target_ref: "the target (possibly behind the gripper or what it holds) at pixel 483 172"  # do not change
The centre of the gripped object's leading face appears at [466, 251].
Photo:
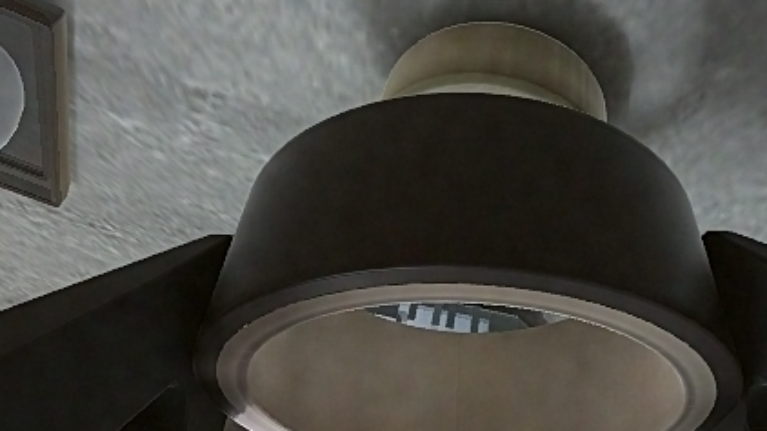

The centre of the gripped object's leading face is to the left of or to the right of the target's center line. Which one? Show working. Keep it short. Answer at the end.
Leading end at [466, 251], target at [483, 172]
Gap along the axis ≈ 14.0 mm
Pushed straight on, it lands at [480, 162]
Its miss has a component of 5.0 px left
Scale that way ≈ 7.62 px/mm
Offset = 5.0 / 7.62 = 0.7 mm
Answer: Left
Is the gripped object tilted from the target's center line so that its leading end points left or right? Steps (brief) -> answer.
Leading end at [466, 251]
10 mm back along its center line: [463, 336]
If it were straight, that would be at [453, 334]
The difference has a component of 10.4 px right
At about 9.92 px/mm, that's 10.4 / 9.92 = 1.0 mm
Its back end leans asin(1.0 / 10) = 6° that way, so its leading end points left
Answer: Left
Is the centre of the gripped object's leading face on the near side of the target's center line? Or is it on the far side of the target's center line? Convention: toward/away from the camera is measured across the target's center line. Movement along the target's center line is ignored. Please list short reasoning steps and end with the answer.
Leading end at [466, 251], target at [483, 172]
Gap along the axis ≈ 14.0 mm
Pushed straight on, it lands at [480, 162]
Its miss has a component of 9.1 px to the near side
Scale that way ≈ 5.19 px/mm
Offset = 9.1 / 5.19 = 1.8 mm
Answer: Near side
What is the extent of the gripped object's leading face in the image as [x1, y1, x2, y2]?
[248, 90, 692, 347]
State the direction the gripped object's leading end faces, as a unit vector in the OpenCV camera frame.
[0.05, -0.71, 0.71]
